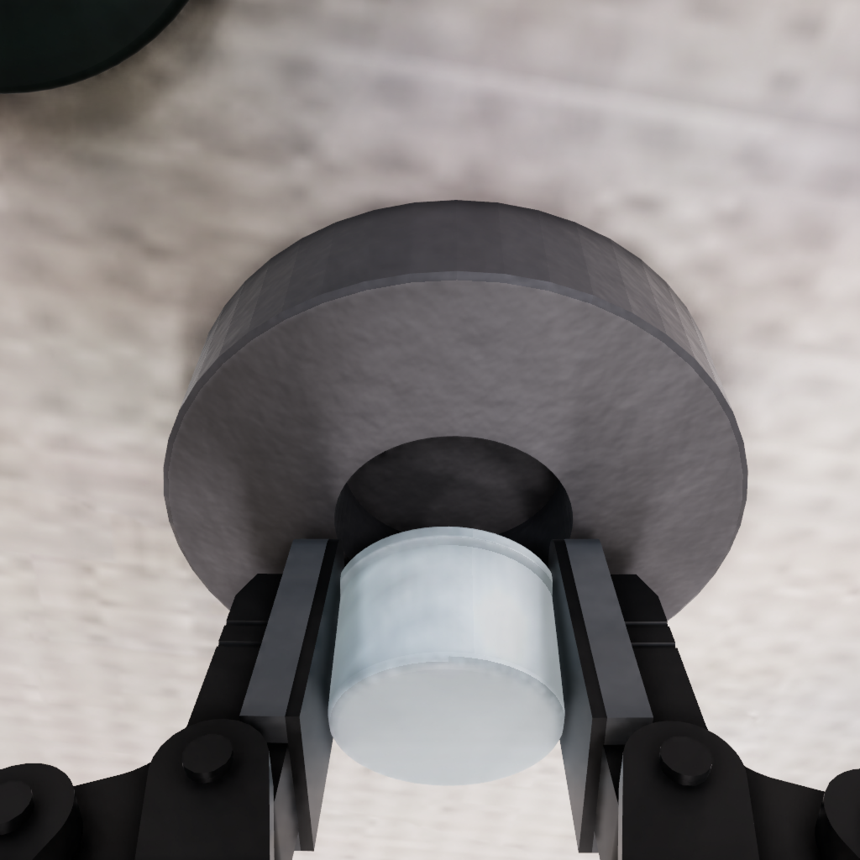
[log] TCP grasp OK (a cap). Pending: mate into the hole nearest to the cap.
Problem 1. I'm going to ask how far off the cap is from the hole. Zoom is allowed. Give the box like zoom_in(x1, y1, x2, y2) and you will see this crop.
zoom_in(110, 370, 600, 860)
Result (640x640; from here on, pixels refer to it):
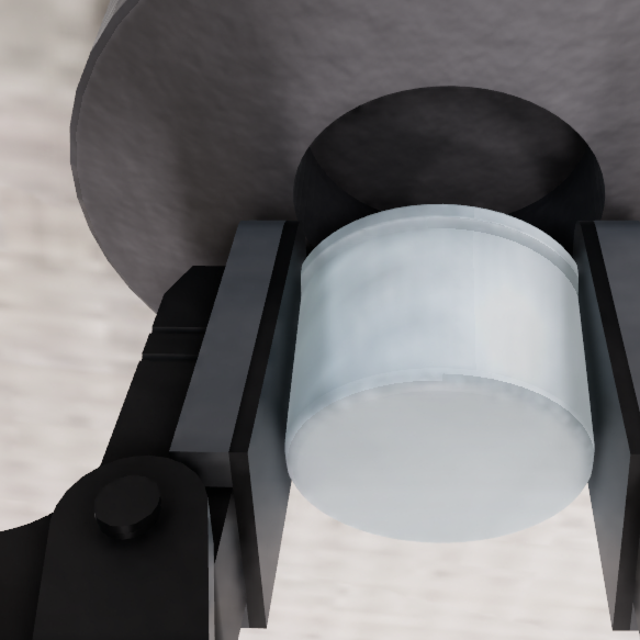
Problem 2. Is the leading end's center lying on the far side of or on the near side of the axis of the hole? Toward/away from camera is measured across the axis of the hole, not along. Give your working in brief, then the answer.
Leading end at (439, 302), hole at (448, 203)
Gap along the axis ≈ 4.2 mm
Pushed straight in, it lands at (439, 273)
Its miss has a component of 70.1 px to the far side
Scale that way ≈ 5.76 px/mm
Offset = 70.1 / 5.76 = 12.2 mm
Answer: Far side
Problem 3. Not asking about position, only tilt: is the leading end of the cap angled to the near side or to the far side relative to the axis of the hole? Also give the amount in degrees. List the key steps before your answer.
If it were straight, the cap would be seen about 52° from end-on
It's seen about 52° from end-on
Its rear end leans 52 - 52 = 0°
Answer: 0 degrees
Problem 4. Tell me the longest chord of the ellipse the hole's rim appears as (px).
311 px
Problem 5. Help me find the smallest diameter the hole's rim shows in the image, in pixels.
216 px
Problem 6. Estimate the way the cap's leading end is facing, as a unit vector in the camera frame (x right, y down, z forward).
[0.02, -0.65, 0.76]
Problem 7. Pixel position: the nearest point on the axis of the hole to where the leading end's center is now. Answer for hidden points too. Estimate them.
(448, 231)
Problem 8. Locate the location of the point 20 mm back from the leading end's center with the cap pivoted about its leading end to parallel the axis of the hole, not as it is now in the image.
(439, 456)
